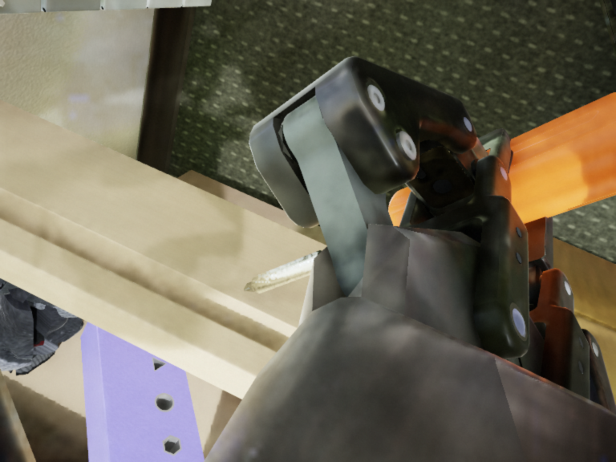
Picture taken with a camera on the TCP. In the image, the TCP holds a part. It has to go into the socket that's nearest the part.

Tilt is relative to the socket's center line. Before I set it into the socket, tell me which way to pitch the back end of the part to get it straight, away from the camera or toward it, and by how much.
Away from the camera by 11°
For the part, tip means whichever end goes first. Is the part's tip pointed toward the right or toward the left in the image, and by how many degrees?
Toward the left, 22°
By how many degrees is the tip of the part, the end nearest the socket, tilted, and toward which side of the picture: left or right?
22° to the left
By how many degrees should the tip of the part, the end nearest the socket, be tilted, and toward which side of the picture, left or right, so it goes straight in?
22° to the right
